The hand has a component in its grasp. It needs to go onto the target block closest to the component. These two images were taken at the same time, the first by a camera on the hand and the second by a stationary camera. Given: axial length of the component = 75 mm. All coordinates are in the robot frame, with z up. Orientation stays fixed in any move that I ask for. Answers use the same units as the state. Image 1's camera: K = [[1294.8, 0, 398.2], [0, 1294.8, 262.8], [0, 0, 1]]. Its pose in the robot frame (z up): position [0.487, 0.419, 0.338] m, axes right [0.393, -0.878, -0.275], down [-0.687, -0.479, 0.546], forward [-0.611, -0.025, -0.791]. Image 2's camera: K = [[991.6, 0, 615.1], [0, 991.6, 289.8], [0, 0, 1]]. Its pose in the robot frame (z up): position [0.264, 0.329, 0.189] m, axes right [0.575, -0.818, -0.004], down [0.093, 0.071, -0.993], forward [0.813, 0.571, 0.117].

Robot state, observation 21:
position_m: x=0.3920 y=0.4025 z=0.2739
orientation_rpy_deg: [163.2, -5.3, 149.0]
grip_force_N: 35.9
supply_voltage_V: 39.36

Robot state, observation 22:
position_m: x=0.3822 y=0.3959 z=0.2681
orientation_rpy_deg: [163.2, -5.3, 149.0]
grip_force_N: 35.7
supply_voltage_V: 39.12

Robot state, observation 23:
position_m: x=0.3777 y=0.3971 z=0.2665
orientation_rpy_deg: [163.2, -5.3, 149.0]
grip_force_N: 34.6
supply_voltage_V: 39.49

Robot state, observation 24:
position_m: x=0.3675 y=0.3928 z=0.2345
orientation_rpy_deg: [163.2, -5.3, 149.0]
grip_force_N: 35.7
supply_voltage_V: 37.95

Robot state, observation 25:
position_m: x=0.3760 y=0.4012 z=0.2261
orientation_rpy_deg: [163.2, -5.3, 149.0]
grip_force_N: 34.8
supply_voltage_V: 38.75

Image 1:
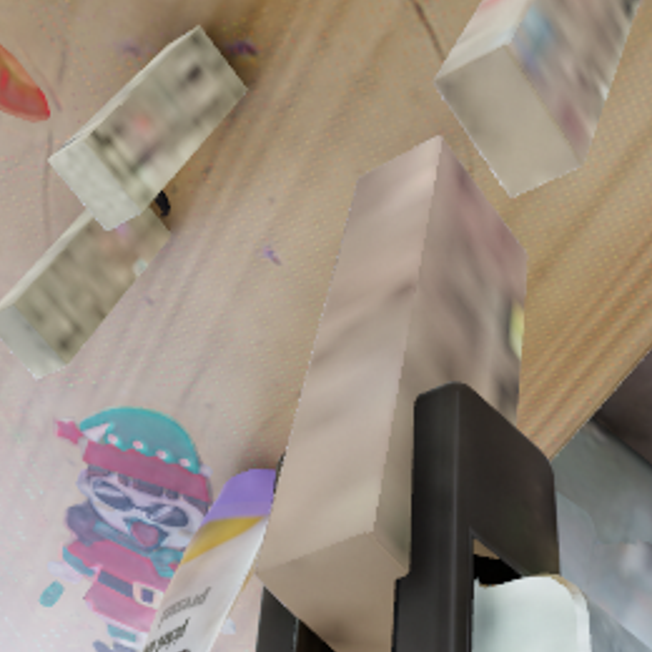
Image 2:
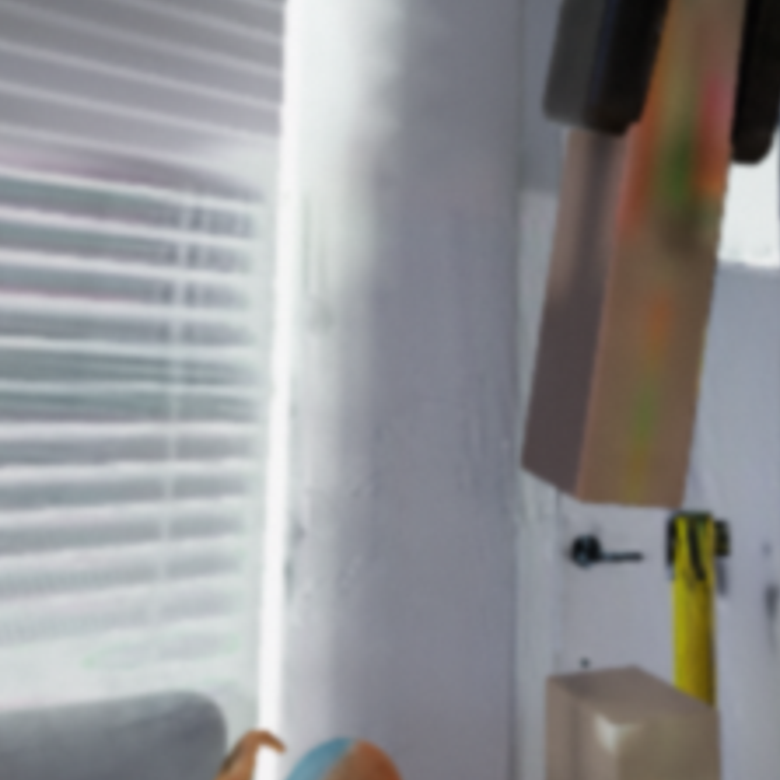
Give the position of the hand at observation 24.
x=0.3675 y=0.3928 z=0.2345

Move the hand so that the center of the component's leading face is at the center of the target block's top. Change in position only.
x=0.0034 y=-0.0027 z=-0.0272

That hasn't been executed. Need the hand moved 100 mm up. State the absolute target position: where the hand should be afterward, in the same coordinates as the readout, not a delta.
x=0.3760 y=0.4012 z=0.3261
